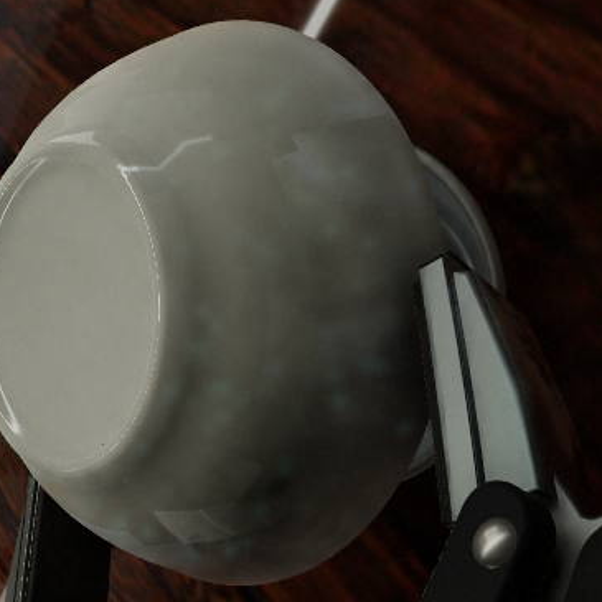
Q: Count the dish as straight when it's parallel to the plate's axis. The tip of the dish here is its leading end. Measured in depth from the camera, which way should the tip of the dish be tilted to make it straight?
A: Away from the camera
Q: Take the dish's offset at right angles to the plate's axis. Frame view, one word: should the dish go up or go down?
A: down
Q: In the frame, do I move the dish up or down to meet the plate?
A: down
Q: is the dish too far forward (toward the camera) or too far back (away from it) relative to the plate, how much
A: too far back, 5.3 mm
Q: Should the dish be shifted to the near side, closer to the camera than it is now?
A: Yes
